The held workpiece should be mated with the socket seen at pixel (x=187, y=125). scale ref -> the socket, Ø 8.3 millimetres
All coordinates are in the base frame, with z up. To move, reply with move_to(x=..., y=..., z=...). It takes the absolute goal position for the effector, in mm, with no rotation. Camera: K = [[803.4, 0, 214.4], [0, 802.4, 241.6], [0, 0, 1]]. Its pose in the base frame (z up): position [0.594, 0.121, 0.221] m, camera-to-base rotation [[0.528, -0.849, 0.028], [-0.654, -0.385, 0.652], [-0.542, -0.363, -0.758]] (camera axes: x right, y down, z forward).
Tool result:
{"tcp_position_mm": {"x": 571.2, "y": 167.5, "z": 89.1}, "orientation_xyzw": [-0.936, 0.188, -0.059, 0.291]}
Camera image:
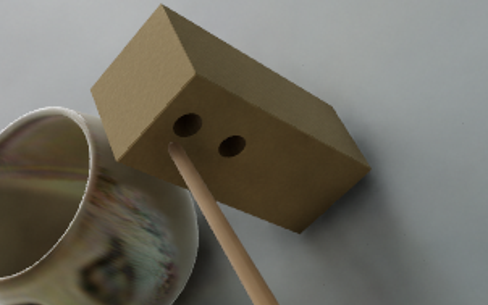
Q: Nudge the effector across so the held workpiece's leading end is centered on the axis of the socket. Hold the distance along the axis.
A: move_to(x=576.7, y=164.5, z=89.2)
